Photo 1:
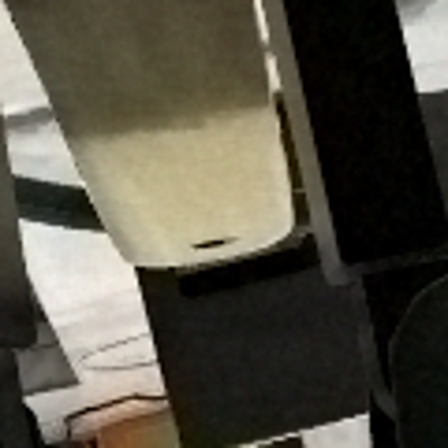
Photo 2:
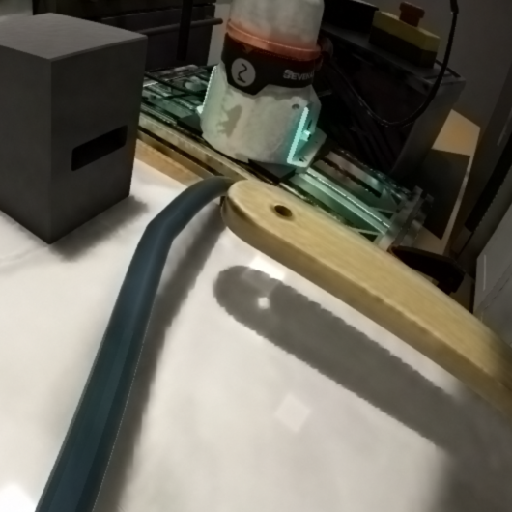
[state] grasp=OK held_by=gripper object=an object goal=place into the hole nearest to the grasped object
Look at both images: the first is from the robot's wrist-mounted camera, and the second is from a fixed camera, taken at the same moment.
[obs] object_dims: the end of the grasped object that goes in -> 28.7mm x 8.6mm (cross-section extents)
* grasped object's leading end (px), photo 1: (209, 239)
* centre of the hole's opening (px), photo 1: (247, 261)
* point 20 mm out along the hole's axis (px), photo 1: (252, 246)
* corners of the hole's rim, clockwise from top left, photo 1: (172, 256), (310, 222), (322, 264), (182, 299)
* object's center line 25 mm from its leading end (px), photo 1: (200, 212)
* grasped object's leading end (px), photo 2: (228, 194)
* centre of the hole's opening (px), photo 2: (100, 146)
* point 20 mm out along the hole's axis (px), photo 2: (146, 169)
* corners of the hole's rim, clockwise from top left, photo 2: (72, 148), (127, 123), (125, 145), (71, 172)
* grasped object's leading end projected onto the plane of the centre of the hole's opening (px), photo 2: (117, 138)
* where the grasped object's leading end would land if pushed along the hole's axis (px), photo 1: (203, 274)
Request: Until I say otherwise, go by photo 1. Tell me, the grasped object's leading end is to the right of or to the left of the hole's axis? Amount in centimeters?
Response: 0.89 cm left
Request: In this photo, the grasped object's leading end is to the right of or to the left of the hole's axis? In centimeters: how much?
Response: 0.89 cm left
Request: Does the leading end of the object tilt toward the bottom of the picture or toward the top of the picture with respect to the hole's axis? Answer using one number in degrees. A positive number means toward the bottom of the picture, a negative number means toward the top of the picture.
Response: 1
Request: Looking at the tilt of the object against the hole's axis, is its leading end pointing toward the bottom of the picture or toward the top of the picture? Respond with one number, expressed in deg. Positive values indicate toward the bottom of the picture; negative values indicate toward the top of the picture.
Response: 1
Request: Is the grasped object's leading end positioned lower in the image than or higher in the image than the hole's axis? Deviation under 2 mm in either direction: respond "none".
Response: lower
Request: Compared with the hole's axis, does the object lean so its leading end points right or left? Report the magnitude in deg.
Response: 4° right
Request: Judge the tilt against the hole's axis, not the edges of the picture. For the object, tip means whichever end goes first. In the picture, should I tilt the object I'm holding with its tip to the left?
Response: Yes
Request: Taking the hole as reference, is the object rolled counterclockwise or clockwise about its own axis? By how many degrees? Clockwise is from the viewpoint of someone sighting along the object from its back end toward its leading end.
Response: 3° clockwise
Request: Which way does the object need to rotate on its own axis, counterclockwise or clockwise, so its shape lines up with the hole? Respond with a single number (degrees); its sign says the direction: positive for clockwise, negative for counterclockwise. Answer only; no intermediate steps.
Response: -3
